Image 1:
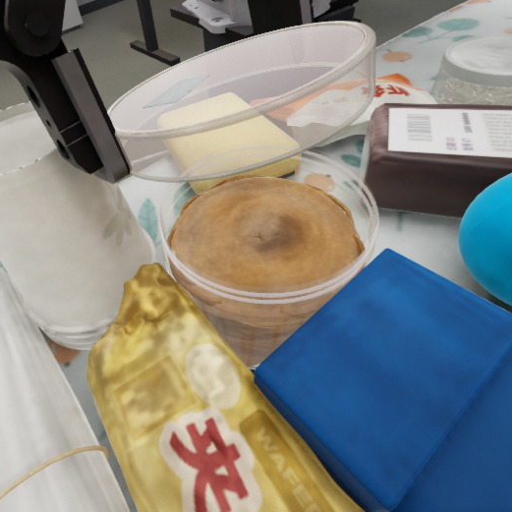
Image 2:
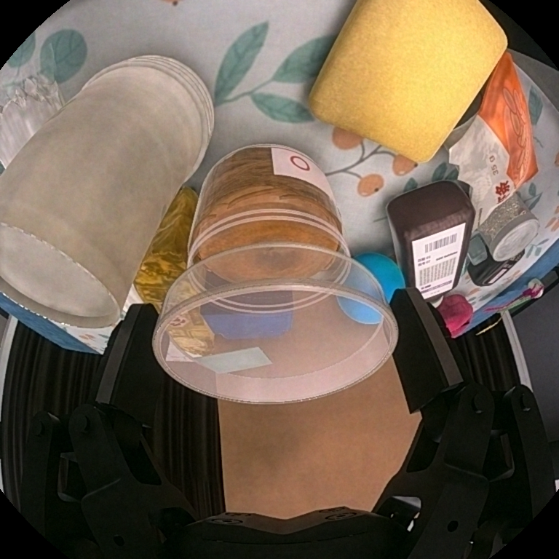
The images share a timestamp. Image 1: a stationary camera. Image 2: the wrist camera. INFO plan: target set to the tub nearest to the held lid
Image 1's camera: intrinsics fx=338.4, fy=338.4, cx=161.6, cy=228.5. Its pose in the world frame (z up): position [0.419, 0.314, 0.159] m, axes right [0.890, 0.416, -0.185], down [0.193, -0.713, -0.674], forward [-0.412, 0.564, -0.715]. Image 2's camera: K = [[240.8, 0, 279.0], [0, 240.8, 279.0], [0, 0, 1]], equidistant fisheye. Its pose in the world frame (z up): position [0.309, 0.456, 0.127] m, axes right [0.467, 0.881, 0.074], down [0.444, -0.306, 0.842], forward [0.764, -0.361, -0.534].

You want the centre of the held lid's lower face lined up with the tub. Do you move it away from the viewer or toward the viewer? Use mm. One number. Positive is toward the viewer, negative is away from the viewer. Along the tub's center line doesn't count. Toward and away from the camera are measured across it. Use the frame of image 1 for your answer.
+10

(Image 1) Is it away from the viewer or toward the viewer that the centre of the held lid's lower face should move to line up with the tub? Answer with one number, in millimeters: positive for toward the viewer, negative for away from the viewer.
+10

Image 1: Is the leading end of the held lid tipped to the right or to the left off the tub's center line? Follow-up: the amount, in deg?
10.4 degrees right

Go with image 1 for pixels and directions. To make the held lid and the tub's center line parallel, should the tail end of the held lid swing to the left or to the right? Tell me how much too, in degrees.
10.4 degrees right

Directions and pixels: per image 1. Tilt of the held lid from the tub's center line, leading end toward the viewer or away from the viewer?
Toward

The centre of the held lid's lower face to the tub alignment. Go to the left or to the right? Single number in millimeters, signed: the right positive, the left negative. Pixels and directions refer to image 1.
+10
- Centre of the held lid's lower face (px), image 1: [231, 115]
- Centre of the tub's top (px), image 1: [259, 205]
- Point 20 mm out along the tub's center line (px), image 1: [261, 164]
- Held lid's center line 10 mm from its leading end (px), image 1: [225, 86]
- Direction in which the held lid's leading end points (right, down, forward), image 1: [0.33, 0.77, 0.55]
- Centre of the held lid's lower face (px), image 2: [275, 334]
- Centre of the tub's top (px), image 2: [269, 278]
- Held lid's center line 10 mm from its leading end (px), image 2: [276, 358]
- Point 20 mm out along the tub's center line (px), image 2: [272, 316]
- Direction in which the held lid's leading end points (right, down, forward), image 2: [-0.06, -0.69, 0.72]
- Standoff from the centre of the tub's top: 34 mm
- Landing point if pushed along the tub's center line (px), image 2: [270, 261]
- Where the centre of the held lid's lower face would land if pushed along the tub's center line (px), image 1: [234, 189]

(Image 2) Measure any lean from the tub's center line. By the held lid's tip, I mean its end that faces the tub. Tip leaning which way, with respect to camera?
Away from the camera.
